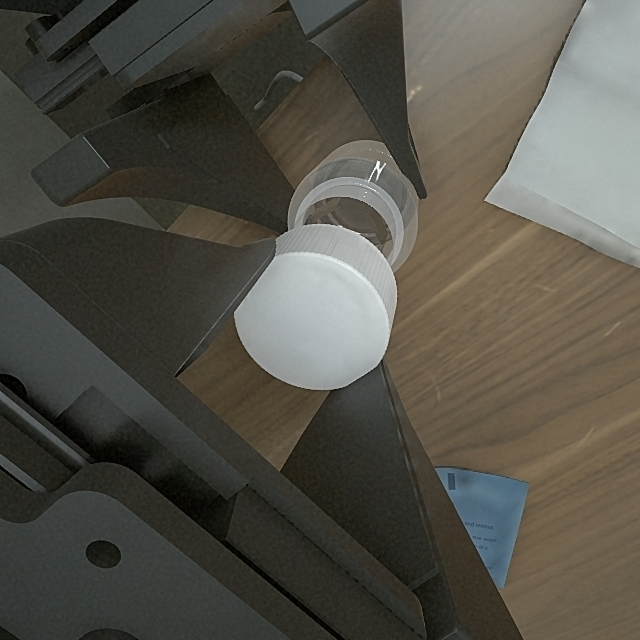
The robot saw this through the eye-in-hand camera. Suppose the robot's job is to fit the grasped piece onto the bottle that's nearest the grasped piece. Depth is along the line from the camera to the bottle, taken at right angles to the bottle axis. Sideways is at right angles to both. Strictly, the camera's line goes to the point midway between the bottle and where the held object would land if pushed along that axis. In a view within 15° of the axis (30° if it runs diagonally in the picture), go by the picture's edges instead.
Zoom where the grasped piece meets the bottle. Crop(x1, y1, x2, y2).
crop(220, 140, 440, 360)
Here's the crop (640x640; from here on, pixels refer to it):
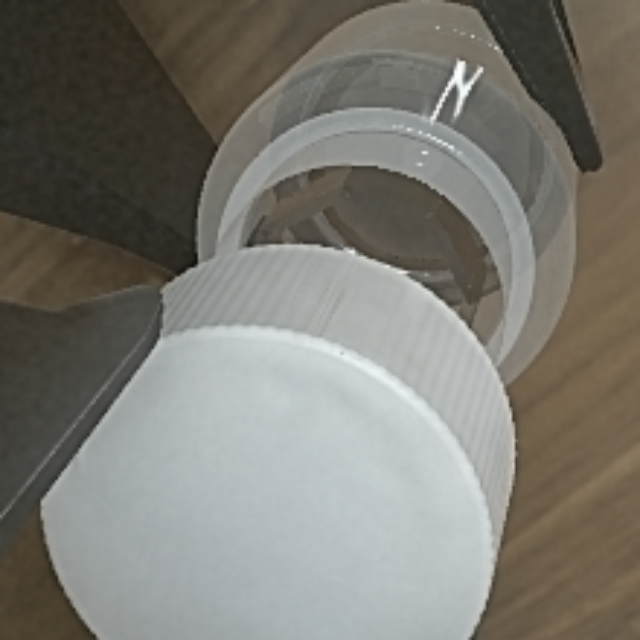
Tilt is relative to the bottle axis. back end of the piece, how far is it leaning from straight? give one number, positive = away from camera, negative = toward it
+5.2°
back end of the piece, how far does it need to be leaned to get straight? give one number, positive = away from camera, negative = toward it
-5.2°
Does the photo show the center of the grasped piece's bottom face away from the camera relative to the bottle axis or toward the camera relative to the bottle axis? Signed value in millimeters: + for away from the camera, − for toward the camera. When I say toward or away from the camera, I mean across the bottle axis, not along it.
2
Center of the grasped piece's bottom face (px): (306, 441)
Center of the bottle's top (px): (356, 309)
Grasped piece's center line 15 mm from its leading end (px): (267, 526)
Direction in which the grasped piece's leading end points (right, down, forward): [0.21, -0.50, 0.84]
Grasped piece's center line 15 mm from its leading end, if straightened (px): (275, 513)
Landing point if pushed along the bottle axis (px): (354, 326)
